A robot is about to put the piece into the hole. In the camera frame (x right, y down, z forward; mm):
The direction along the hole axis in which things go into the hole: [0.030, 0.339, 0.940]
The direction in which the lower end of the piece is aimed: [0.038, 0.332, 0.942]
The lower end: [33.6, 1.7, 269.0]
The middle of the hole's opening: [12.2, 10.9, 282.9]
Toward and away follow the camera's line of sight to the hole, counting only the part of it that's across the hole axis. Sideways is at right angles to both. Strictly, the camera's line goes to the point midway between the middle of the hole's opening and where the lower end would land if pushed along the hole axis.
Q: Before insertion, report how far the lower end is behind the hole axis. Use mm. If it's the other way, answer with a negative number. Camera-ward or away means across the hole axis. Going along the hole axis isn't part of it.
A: +7.6
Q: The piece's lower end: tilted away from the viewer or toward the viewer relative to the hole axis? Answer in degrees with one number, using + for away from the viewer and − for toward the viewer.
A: 0
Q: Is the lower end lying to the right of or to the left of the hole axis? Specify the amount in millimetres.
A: Right, 20.9 mm
